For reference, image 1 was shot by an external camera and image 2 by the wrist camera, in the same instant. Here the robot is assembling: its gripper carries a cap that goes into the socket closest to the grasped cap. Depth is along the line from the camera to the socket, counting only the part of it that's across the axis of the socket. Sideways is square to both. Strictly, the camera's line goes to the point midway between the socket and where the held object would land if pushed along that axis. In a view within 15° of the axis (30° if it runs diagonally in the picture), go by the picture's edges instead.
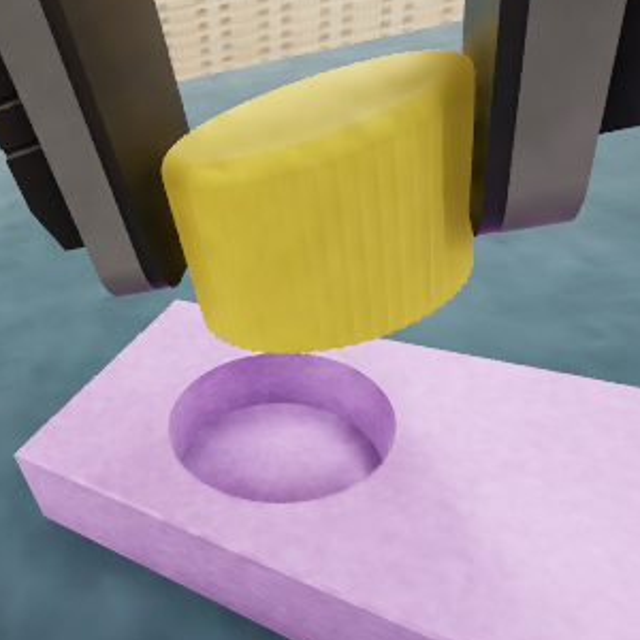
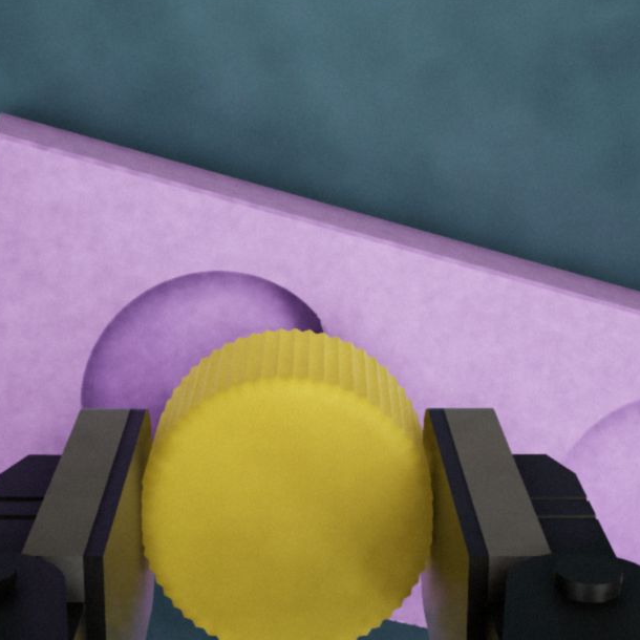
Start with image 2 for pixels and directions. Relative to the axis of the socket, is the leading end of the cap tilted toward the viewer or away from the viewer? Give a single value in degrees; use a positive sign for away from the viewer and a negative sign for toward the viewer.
+5
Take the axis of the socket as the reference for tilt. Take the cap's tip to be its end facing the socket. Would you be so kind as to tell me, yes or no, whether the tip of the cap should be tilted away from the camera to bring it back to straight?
No
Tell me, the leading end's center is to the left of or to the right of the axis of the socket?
right
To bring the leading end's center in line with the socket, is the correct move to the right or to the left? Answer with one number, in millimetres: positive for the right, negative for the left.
-5.5
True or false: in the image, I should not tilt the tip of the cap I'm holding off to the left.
False
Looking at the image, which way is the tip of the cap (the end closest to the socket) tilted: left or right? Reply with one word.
right
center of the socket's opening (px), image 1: (276, 417)
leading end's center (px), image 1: (326, 283)
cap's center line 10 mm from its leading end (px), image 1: (313, 196)
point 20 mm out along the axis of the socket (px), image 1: (275, 295)
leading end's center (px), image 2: (289, 458)
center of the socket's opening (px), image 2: (214, 399)
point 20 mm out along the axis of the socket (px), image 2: (235, 459)
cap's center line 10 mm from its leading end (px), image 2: (287, 491)
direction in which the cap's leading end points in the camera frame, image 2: [0.03, -0.21, 0.98]
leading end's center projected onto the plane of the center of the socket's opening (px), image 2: (261, 394)
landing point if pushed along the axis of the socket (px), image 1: (317, 418)
